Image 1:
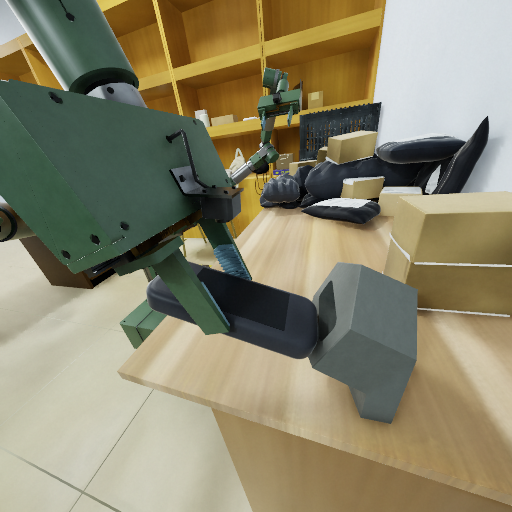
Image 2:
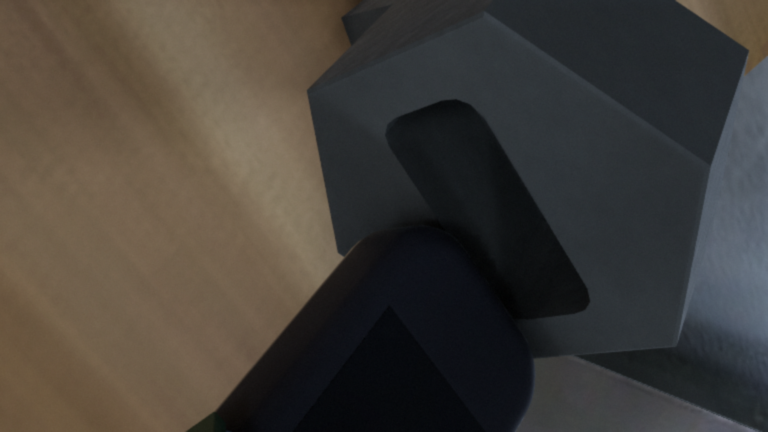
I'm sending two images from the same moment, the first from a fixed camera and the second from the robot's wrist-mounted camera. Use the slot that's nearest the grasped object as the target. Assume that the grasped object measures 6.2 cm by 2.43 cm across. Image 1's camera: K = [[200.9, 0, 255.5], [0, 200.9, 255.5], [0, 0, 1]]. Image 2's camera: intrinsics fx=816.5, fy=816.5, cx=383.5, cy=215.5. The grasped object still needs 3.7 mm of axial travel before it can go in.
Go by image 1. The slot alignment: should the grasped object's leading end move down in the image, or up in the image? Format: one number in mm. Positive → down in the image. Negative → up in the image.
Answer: -23.2
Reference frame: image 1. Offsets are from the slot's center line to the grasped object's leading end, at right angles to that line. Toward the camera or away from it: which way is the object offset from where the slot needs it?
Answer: Toward
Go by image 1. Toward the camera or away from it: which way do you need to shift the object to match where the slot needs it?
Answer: Away
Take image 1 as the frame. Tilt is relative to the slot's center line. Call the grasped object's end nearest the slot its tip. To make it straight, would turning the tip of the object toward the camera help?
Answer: No
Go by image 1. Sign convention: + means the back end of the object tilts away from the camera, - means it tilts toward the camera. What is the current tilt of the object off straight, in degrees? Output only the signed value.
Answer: +5
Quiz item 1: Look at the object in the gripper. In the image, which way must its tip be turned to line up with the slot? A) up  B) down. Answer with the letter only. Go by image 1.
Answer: B
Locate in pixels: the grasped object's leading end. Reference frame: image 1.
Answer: (315, 329)
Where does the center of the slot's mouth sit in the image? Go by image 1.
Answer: (326, 307)
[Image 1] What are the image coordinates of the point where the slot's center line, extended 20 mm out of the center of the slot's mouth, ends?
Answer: (307, 298)
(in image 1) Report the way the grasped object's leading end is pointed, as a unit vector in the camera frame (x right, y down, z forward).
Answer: [0.95, 0.28, -0.11]
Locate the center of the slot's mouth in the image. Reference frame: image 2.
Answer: (489, 218)
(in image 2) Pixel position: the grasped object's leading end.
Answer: (470, 290)
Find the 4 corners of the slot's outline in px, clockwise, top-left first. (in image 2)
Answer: (375, 125), (467, 90), (600, 310), (506, 322)
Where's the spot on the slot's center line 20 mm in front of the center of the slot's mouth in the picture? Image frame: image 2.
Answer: (457, 272)
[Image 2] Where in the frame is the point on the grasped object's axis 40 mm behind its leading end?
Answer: (388, 407)
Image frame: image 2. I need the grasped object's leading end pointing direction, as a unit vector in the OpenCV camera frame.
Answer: [0.54, -0.65, 0.53]
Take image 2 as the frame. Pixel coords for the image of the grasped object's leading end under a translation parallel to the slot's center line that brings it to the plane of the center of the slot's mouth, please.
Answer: (475, 280)
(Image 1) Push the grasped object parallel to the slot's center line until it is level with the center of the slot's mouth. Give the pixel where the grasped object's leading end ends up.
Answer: (318, 331)
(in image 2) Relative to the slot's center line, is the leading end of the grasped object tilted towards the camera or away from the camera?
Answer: Towards
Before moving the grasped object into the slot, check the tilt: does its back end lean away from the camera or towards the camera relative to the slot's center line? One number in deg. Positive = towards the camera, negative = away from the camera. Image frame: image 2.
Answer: -8
